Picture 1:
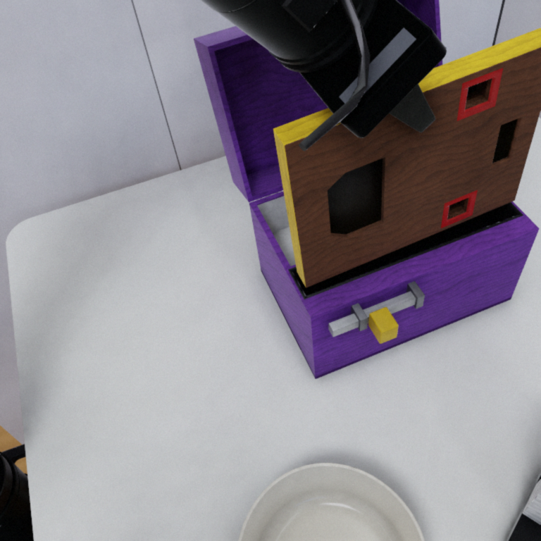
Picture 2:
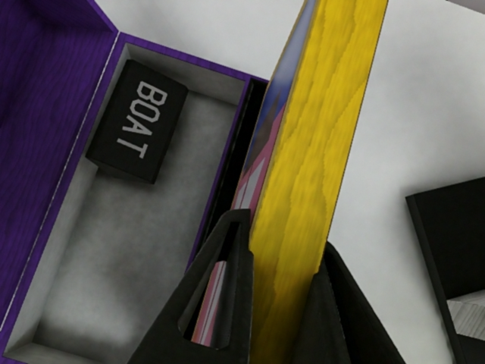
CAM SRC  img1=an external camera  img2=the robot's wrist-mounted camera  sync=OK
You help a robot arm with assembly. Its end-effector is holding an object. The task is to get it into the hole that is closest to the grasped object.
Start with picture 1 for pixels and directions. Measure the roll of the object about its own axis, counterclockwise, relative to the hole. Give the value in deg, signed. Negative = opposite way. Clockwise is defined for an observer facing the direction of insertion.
1
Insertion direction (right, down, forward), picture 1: [0.10, 0.62, 0.78]
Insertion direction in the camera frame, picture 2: [-0.11, 0.19, 0.98]
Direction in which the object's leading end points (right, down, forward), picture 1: [0.14, 0.60, 0.79]
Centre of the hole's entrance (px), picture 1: [406, 241]
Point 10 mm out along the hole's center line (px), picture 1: [408, 232]
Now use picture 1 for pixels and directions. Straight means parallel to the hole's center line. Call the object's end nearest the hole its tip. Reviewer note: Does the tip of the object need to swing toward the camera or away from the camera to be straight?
The tip needs to swing 2° toward the camera.
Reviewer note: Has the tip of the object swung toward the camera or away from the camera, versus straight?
The tip has swung 2° away from the camera.
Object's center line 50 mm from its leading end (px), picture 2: [248, 241]
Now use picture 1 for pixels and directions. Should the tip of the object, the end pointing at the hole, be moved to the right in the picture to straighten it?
No
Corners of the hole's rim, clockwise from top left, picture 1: [290, 270], [499, 192], [520, 214], [304, 296]
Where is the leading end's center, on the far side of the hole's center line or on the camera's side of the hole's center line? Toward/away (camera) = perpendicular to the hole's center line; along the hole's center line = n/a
Camera's side
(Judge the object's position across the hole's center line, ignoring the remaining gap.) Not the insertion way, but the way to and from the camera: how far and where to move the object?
5 mm farther from the camera
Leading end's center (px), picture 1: [407, 235]
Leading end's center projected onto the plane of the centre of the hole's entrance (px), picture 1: [406, 247]
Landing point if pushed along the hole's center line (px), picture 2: [234, 243]
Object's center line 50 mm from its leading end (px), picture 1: [411, 186]
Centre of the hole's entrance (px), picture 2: [228, 235]
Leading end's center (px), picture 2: [236, 242]
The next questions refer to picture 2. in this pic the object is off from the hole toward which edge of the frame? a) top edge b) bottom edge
b
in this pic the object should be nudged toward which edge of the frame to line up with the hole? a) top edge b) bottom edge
a
